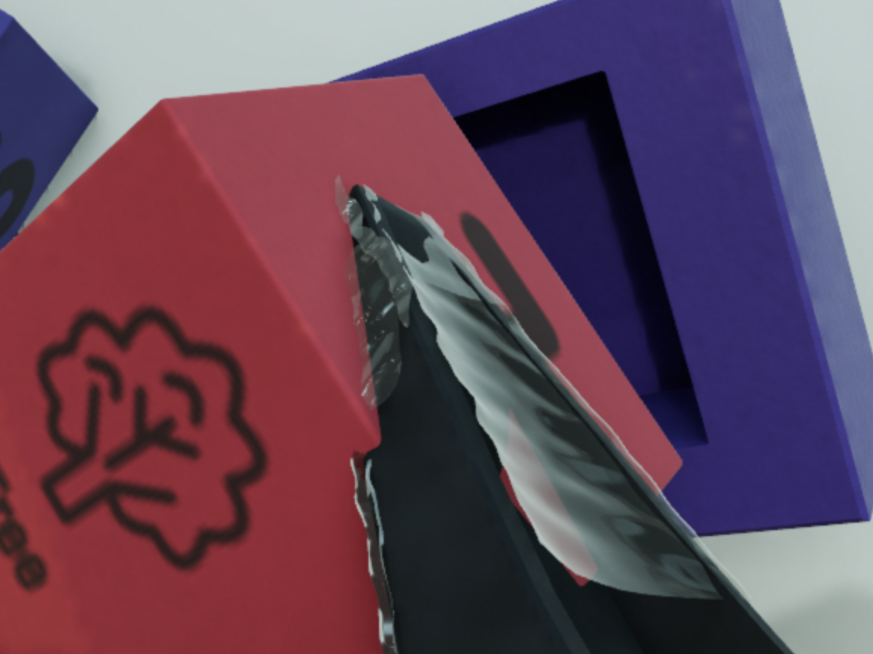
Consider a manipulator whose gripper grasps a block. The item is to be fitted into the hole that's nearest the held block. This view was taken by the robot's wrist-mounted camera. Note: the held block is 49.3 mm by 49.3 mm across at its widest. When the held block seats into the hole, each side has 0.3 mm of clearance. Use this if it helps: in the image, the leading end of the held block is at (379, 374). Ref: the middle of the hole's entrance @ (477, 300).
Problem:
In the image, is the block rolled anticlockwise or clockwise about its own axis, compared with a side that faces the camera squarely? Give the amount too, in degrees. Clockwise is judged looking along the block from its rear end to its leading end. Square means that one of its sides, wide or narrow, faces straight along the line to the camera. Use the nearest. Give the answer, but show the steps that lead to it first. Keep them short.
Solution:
Across its leading end, its midline runs from (267, 199) to (496, 558)
Square to the camera, that would run from (277, 191) to (484, 564)
So it's rolled about 4° anticlockwise
=> 4° anticlockwise

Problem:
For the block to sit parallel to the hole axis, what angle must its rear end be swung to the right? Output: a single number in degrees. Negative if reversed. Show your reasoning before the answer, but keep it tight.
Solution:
Leading end at (379, 374)
30 mm back along its center line: (245, 447)
If it were straight, that would be at (250, 464)
The difference has a component of 5.5 px to the left
At about 9.22 px/mm, that's 5.5 / 9.22 = 0.6 mm
Its rear end leans asin(0.6 / 30) = 1° that way, so its leading end points to the right
=> 1

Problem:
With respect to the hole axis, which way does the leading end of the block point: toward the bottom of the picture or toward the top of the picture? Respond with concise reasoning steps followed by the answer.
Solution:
Leading end at (379, 374)
30 mm back along its center line: (245, 447)
If it were straight, that would be at (250, 464)
The difference has a component of 15.6 px toward the top of the picture
At about 9.54 px/mm, that's 15.6 / 9.54 = 1.6 mm
Its rear end leans asin(1.6 / 30) = 3° that way, so its leading end points toward the bottom of the picture
=> Down

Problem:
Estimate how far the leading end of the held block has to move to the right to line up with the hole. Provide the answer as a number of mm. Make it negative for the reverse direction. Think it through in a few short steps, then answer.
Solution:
Leading end at (379, 374), hole at (477, 300)
Gap along the axis ≈ 33.9 mm
Pushed straight in, it lands at (481, 303)
Its miss has a component of 4.0 px to the right
Scale that way ≈ 7.01 px/mm
Offset = 4.0 / 7.01 = 0.6 mm
=> -0.6

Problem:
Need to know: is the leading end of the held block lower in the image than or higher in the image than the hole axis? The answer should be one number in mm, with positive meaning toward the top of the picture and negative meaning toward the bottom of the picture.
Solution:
-0.5

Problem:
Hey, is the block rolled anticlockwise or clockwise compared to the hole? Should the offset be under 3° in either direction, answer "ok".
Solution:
Anticlockwise

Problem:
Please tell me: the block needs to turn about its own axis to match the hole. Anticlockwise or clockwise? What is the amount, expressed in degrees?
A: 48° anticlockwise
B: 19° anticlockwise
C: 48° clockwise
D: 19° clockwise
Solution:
D

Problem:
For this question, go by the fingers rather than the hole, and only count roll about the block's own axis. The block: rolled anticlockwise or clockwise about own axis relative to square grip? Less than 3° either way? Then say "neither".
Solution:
Anticlockwise
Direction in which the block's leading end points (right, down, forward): [0.54, -0.20, 0.82]
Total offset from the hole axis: 0.7 mm
